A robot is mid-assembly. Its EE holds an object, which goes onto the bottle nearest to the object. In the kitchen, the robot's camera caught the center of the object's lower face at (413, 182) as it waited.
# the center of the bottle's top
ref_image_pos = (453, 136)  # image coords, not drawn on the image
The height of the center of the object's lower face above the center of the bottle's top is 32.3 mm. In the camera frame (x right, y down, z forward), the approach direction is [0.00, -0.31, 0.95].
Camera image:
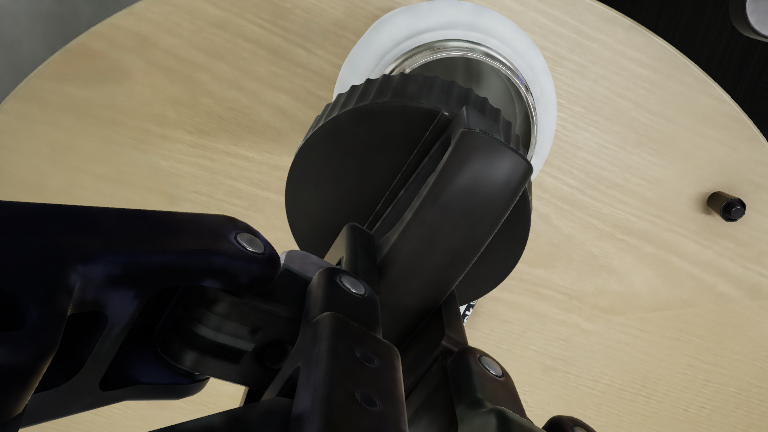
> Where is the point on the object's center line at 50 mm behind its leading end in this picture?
(386, 285)
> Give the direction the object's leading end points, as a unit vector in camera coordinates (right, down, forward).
[0.17, -0.53, 0.83]
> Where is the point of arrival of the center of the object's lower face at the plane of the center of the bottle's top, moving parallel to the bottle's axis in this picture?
(408, 158)
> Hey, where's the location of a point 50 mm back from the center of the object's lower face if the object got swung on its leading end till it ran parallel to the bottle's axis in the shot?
(424, 240)
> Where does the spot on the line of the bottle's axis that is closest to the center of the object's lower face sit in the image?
(465, 157)
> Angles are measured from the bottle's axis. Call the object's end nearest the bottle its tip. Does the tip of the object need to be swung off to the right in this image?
No.
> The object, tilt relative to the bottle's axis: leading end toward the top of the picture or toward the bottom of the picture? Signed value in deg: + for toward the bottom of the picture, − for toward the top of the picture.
-14
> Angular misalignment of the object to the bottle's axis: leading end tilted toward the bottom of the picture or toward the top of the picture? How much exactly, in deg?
up, 14°
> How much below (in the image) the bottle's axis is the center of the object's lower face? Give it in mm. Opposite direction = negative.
7.7
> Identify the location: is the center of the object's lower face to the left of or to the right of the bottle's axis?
left
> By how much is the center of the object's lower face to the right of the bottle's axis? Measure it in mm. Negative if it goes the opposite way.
-15.4
